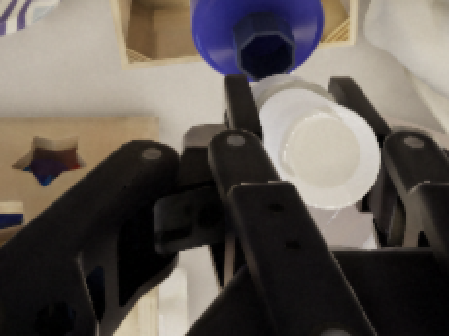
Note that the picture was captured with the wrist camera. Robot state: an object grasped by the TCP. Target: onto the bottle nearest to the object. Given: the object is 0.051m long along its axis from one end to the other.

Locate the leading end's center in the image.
(284, 119)
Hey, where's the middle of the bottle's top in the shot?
(266, 56)
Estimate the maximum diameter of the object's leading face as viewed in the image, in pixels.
93 px
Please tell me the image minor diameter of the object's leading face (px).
91 px
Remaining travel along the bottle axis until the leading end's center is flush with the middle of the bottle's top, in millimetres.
31.1 mm
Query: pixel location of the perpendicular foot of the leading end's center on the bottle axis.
(283, 114)
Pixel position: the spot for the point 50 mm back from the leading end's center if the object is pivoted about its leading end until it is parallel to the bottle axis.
(326, 266)
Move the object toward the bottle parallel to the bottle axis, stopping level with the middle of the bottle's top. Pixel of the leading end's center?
(267, 61)
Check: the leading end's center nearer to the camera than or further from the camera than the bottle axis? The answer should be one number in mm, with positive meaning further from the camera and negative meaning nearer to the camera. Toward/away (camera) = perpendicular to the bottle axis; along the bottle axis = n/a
2.1
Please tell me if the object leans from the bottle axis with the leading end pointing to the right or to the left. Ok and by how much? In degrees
left, 8°
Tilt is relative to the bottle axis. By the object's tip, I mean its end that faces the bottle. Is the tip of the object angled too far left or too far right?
Too far left
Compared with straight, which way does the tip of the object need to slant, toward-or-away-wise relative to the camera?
Toward the camera
